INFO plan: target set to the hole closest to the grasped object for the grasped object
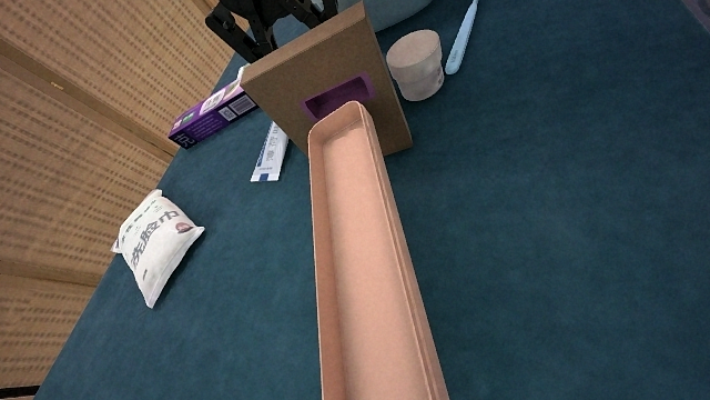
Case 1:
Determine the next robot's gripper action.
Tilt the grasped object's rear end 5° left, pivoting on its leading end. Twist it 8° clockwise, as seen from its rear end. Move the grasped object 0.1 cm left and 0.4 cm to the near side. Then push it straight in.

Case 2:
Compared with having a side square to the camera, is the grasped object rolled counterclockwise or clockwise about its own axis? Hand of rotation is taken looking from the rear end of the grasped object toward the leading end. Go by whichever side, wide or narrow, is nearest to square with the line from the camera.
Counterclockwise

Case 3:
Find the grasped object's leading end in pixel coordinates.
(338, 119)

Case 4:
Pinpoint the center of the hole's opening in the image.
(337, 99)

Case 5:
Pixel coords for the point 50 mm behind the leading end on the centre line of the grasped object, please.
(345, 168)

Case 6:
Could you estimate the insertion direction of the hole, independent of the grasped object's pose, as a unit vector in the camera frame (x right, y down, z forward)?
[-0.05, -0.85, 0.52]

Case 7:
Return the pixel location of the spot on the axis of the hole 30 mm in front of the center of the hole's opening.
(337, 125)

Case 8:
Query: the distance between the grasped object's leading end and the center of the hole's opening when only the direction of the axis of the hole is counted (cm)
1.9 cm

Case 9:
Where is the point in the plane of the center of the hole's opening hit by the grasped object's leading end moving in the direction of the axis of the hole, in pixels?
(338, 104)

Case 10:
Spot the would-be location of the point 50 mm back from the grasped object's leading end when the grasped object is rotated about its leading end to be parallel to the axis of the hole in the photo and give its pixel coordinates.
(339, 169)

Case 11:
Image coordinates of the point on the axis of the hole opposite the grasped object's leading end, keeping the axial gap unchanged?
(337, 115)
